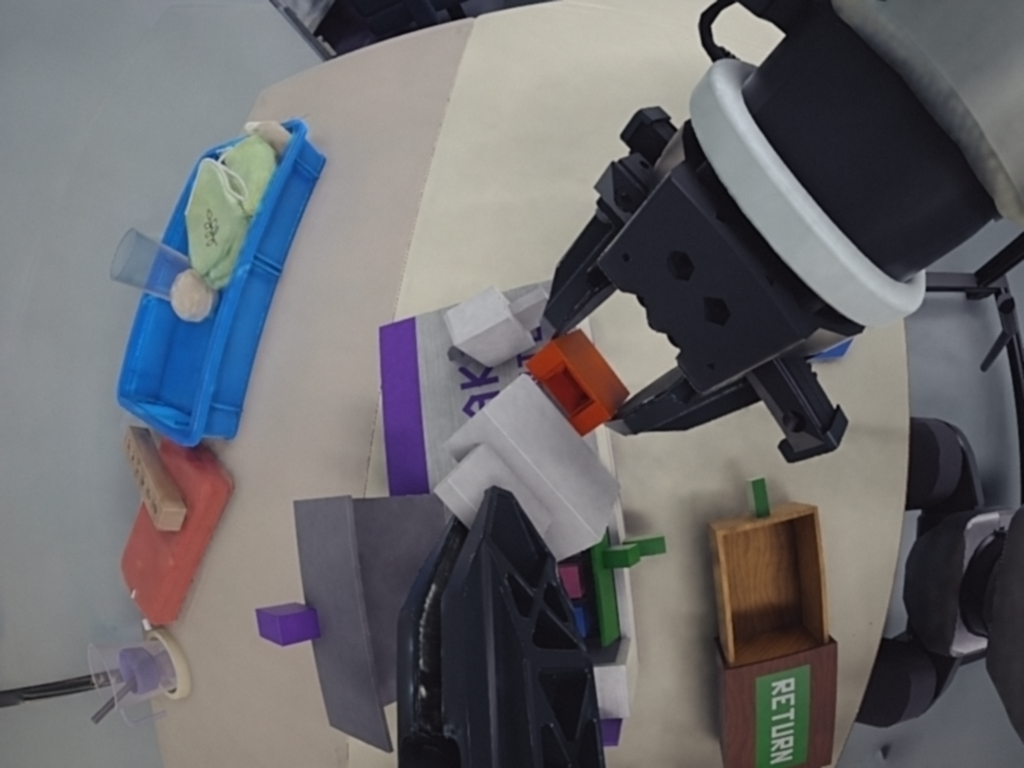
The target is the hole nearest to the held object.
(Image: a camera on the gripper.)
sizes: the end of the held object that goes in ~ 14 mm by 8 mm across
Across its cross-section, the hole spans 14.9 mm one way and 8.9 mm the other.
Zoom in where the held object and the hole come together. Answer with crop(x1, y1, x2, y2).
crop(440, 330, 620, 510)
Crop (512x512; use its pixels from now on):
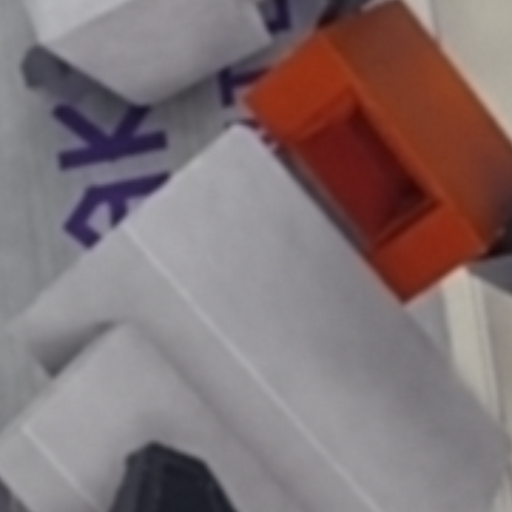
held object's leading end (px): (312, 206)
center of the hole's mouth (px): (360, 170)
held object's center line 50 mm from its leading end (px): (113, 446)
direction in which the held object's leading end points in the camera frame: [0.39, -0.36, 0.85]
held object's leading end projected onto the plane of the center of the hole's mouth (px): (337, 187)
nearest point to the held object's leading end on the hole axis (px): (335, 189)

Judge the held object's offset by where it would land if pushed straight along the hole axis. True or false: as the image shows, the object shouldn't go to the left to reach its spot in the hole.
True

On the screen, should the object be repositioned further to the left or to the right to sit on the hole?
It should be repositioned further to the right.

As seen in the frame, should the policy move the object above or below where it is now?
Above

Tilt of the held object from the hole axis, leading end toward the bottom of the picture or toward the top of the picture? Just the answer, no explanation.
up

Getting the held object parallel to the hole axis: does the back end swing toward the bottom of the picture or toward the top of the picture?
up

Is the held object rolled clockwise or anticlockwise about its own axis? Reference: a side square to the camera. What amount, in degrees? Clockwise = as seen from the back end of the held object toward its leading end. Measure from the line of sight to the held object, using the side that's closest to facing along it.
clockwise, 11°

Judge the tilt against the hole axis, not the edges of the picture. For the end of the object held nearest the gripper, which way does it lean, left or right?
right

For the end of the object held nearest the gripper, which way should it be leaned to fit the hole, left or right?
left
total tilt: 7°
